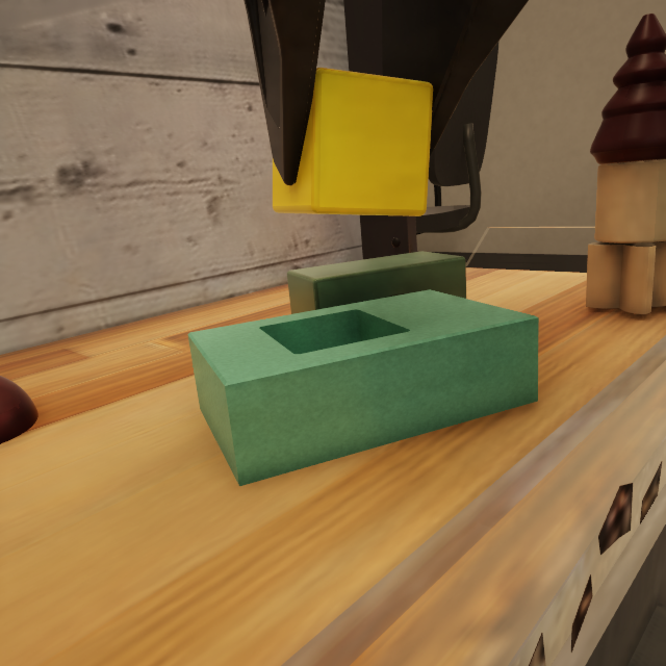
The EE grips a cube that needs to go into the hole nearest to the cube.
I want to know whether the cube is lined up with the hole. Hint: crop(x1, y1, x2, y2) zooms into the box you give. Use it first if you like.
crop(130, 0, 500, 370)
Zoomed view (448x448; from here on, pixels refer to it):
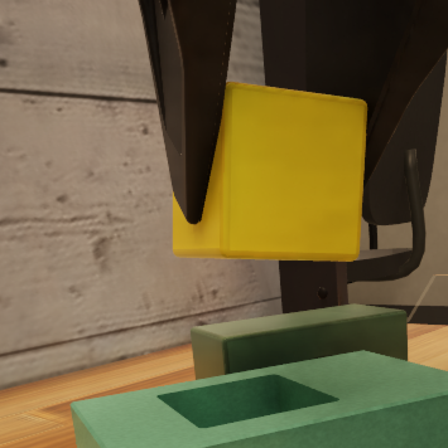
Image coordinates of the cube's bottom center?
x=260, y=259
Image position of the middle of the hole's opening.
x=242, y=397
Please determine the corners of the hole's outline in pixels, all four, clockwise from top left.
x=155, y=395, x=275, y=373, x=342, y=400, x=200, y=429
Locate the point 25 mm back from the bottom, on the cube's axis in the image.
x=264, y=128
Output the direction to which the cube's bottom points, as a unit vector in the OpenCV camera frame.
[-0.02, 0.98, 0.21]
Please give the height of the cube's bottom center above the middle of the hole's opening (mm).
29.3 mm
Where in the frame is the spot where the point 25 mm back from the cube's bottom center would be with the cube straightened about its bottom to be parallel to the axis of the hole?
x=250, y=127
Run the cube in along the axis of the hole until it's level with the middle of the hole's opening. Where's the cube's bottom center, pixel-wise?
x=272, y=398
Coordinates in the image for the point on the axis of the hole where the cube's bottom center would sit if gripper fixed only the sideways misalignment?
x=230, y=261
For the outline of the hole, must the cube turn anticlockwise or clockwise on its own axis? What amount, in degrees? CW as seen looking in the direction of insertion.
clockwise, 1 degree
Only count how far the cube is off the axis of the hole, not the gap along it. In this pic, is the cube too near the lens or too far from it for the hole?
Too near
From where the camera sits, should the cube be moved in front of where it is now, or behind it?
behind
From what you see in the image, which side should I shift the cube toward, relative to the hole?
The left
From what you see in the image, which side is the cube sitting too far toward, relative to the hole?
The right
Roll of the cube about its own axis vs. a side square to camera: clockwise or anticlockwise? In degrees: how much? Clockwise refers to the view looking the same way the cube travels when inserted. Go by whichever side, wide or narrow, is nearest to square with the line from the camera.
anticlockwise, 25 degrees
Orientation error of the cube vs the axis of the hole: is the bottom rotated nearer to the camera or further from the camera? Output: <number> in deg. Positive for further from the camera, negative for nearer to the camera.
-3
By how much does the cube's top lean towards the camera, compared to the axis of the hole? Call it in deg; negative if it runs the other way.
-3
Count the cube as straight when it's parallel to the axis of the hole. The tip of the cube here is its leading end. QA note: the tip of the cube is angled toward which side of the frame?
Left
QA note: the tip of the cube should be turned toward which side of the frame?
Right
